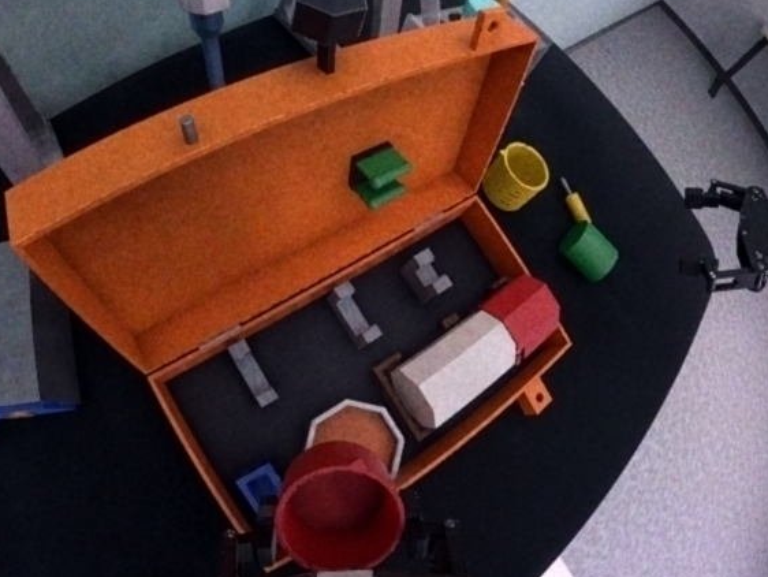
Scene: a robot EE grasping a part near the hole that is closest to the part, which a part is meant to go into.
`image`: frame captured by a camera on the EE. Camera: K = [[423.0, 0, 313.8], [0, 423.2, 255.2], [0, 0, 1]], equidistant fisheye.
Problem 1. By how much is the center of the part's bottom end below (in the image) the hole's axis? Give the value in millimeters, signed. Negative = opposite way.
14.3

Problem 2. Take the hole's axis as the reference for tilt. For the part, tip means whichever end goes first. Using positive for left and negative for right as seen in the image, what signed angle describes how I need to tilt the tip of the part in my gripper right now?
9°

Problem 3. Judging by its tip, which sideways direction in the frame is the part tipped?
Right

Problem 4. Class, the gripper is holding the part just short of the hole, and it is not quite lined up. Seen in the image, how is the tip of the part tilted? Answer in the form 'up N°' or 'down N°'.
up 10°

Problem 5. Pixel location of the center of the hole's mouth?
[355, 450]

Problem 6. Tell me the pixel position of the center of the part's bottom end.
[336, 489]

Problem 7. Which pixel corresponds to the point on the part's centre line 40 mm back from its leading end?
[339, 522]

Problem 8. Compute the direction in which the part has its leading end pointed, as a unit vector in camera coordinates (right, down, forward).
[0.02, 0.17, 0.98]

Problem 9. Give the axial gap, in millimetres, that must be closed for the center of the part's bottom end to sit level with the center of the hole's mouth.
Can't tell exactly from nearly end-on: probably 46 to 76 mm. A side view would help.

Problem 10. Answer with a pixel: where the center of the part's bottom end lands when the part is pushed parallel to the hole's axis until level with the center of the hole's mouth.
[319, 472]
